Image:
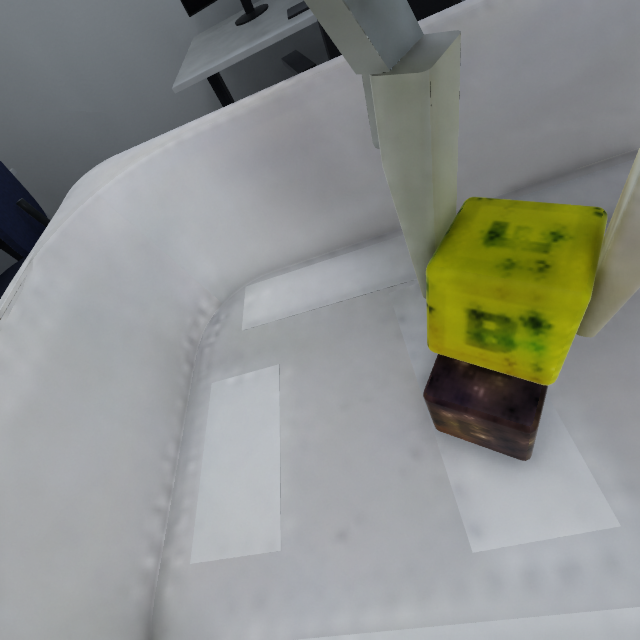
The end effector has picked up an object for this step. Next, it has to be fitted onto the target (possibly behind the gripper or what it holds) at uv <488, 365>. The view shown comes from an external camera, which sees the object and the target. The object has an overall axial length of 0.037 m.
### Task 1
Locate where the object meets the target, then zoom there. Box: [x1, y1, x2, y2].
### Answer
[360, 220, 640, 500]
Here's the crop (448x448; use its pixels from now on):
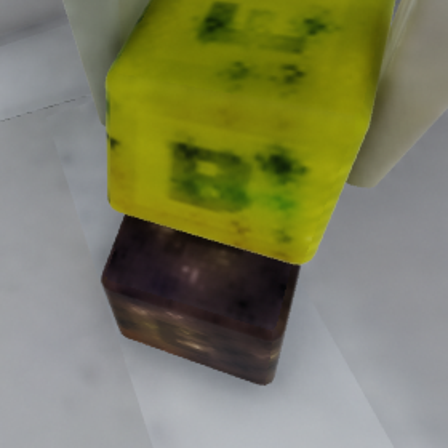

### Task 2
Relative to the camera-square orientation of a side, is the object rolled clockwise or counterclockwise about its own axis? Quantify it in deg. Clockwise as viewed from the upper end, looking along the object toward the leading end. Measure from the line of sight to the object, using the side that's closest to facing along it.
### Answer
7° clockwise

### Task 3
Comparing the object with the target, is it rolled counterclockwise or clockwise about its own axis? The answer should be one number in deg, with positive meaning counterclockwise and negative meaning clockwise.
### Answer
-1

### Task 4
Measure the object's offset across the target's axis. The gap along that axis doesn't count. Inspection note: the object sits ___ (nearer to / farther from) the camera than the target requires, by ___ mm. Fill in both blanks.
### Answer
Farther from, 7.0 mm

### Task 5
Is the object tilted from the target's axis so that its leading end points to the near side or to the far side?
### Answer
near side

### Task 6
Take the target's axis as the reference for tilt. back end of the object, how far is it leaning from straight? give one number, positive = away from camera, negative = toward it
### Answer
+9°

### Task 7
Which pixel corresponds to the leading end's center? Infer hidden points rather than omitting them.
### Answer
(223, 173)

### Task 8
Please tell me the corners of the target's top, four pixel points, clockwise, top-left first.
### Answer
(148, 152), (316, 183), (278, 336), (98, 280)

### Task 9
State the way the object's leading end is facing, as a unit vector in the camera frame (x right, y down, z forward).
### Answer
[0.22, 0.67, 0.71]

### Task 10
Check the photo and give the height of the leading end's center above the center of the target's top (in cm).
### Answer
1.26

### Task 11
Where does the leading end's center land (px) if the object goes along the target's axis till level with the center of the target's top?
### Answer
(223, 204)

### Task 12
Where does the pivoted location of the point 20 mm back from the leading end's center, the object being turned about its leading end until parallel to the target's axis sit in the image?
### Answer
(223, 113)
